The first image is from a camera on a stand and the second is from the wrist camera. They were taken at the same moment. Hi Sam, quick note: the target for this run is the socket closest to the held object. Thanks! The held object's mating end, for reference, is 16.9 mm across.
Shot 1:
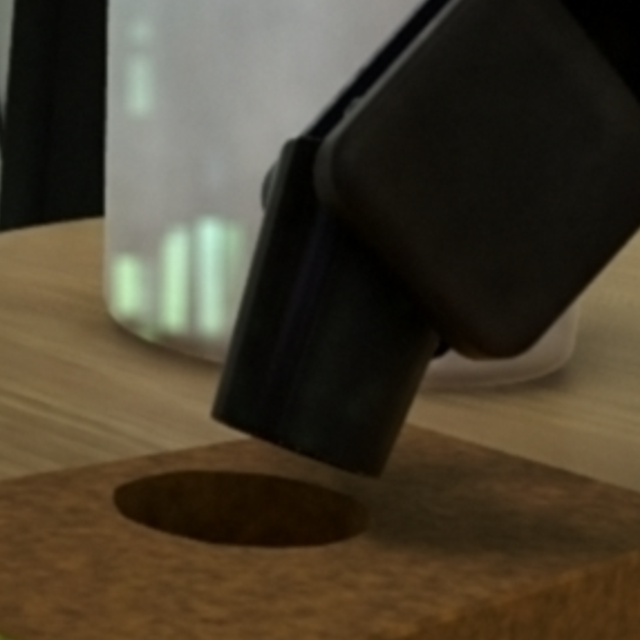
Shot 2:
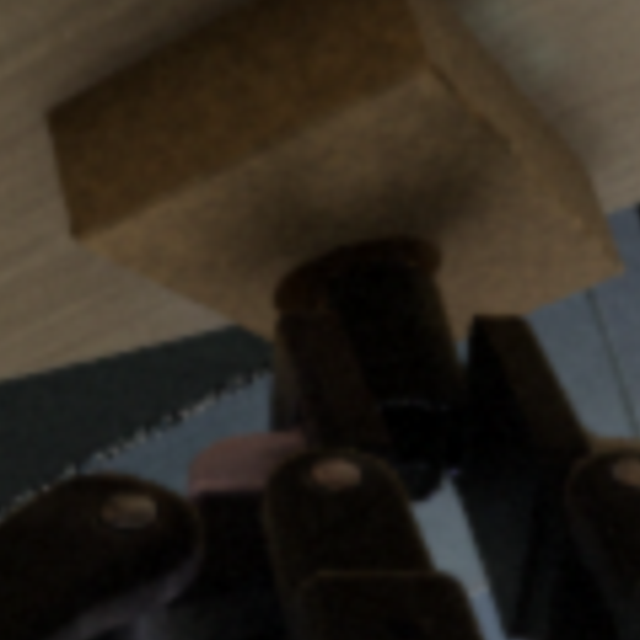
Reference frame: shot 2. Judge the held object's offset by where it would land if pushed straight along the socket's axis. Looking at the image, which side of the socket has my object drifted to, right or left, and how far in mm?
Right, 1.8 mm
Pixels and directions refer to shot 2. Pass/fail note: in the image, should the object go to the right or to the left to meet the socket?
To the left
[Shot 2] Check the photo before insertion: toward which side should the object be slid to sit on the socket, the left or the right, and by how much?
The left, 1.8 mm
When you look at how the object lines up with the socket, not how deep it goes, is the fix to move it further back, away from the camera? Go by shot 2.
Yes
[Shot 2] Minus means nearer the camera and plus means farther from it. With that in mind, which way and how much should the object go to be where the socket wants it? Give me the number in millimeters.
+3.7 mm
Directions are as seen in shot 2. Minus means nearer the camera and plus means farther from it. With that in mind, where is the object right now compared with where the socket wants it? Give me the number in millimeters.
-3.7 mm
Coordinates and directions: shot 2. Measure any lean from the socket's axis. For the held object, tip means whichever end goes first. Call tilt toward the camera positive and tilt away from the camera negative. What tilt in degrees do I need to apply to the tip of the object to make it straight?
+20.7°
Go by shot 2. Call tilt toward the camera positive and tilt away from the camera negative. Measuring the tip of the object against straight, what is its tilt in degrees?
-20.7°
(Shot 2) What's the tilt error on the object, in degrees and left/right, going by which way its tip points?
5.9° right
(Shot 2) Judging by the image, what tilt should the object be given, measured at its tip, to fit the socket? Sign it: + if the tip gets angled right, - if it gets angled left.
-5.9°
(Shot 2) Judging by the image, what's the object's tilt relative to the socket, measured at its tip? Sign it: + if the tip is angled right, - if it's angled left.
5.9°
